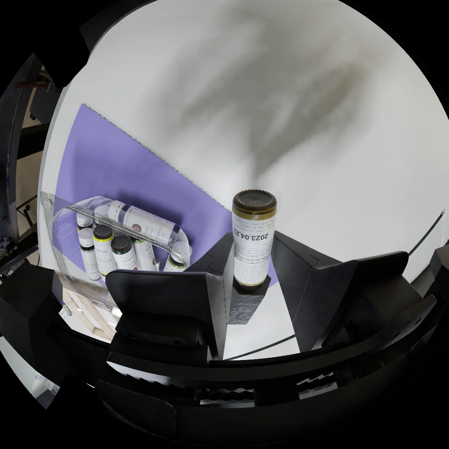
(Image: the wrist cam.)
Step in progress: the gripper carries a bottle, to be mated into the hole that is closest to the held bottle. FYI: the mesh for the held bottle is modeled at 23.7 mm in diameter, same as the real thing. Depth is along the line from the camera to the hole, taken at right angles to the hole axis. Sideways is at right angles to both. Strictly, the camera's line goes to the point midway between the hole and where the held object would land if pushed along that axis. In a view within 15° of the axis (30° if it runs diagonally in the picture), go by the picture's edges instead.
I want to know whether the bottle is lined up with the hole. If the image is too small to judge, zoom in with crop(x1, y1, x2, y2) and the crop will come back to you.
crop(140, 190, 320, 370)
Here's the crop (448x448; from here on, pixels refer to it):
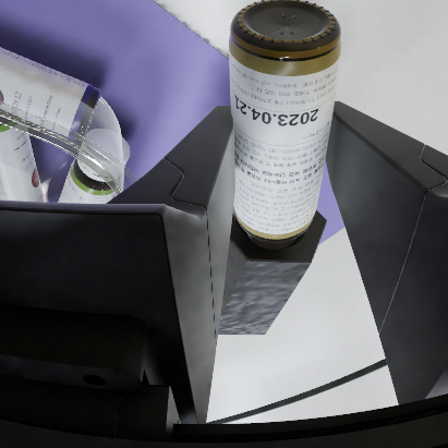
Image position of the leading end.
(273, 227)
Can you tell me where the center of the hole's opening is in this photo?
(271, 217)
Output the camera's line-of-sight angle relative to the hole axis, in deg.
46
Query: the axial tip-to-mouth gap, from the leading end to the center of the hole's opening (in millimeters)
5
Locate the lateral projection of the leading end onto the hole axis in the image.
(275, 207)
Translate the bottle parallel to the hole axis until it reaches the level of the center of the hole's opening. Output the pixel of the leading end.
(268, 237)
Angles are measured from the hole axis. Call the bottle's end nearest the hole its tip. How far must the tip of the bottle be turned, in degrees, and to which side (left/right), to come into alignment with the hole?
12 degrees, left
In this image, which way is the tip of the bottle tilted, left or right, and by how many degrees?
Right, 12 degrees
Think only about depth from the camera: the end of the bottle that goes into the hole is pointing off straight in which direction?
Away from the camera
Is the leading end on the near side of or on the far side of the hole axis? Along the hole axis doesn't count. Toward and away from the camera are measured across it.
Near side
